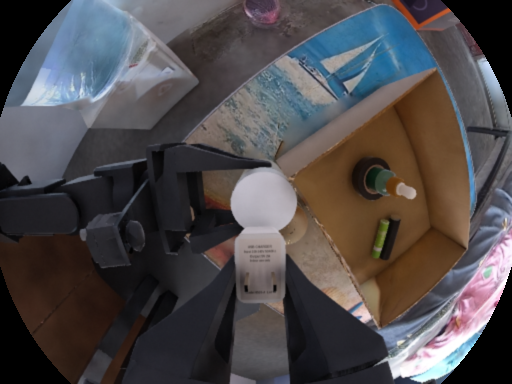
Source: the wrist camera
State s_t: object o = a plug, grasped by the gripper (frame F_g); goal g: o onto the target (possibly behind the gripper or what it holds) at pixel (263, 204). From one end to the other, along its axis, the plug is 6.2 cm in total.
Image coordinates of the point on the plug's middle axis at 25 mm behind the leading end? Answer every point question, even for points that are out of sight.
(260, 259)

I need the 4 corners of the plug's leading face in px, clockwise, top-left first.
(242, 226), (276, 225), (277, 274), (244, 275)

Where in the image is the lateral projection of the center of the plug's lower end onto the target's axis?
(264, 210)

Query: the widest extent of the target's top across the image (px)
66

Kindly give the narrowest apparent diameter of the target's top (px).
62

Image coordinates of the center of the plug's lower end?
(260, 251)

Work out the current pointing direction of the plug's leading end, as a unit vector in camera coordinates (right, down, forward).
[0.02, 0.11, 0.99]

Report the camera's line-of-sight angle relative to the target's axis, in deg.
20

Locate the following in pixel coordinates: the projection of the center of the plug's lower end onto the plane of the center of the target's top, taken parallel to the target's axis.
(260, 243)

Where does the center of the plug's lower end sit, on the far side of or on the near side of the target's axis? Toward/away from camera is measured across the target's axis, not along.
far side

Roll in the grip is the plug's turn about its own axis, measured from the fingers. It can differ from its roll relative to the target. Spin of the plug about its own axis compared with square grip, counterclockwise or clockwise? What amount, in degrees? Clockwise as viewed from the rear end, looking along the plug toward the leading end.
1° counterclockwise

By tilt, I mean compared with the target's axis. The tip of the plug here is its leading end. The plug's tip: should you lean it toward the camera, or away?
toward

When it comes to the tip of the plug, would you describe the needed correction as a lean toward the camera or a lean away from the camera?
Toward

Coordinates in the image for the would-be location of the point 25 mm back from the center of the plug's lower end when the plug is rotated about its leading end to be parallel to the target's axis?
(260, 272)

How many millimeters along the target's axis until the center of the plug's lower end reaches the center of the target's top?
11.5 mm

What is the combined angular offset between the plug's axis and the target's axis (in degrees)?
22
